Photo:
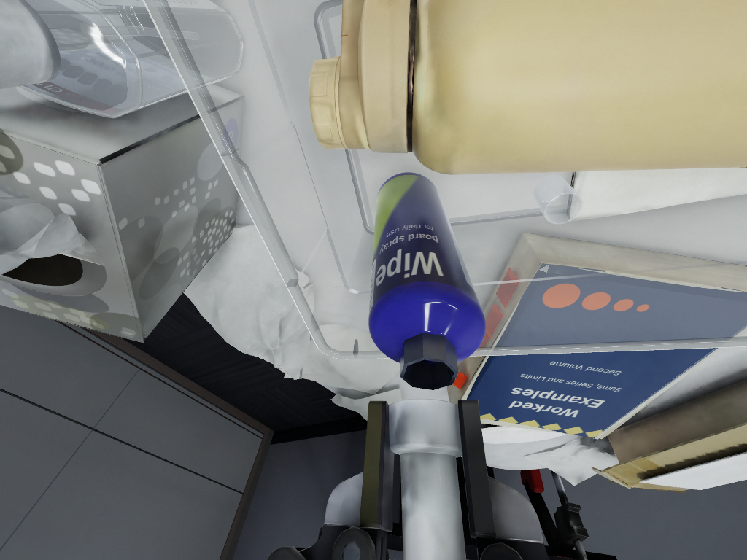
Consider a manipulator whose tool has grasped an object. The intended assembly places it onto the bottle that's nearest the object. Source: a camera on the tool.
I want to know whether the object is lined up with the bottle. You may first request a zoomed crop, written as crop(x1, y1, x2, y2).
crop(200, 220, 540, 560)
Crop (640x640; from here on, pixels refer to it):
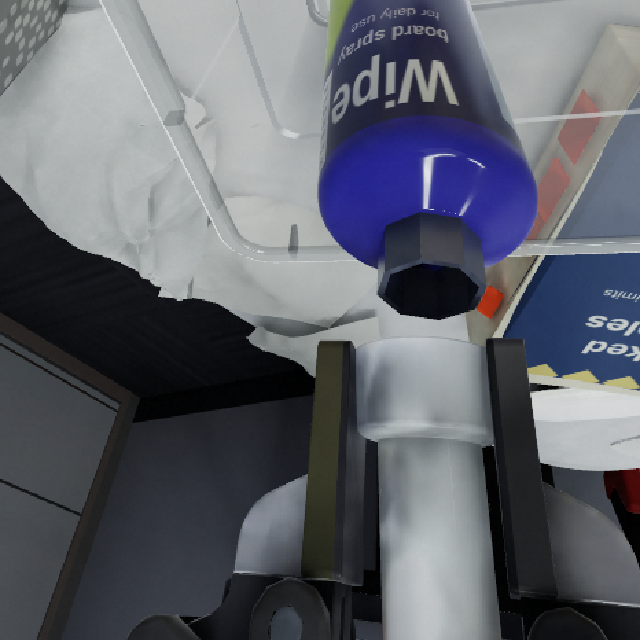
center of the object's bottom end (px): (423, 354)
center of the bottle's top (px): (430, 291)
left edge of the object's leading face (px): (355, 352)
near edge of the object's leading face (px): (422, 334)
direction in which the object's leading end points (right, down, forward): [0.06, -0.81, 0.59]
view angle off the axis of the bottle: 57.3°
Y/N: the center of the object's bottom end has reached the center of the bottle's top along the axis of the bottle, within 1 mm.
no
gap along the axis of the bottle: 9.7 mm
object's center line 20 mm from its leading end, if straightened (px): (425, 461)
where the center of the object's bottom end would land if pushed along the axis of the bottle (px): (421, 311)
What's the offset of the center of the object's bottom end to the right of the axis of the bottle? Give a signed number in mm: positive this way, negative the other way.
-1.9
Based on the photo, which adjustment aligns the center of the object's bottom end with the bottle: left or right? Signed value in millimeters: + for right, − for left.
1.9
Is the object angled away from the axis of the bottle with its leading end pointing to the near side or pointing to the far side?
near side
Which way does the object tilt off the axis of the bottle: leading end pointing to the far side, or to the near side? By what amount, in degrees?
near side, 13.4°
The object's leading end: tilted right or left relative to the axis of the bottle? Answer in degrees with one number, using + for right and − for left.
-0.3
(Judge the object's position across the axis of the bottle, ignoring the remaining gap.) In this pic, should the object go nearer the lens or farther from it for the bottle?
Nearer
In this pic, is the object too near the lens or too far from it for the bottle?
Too far
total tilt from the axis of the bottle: 13.4°
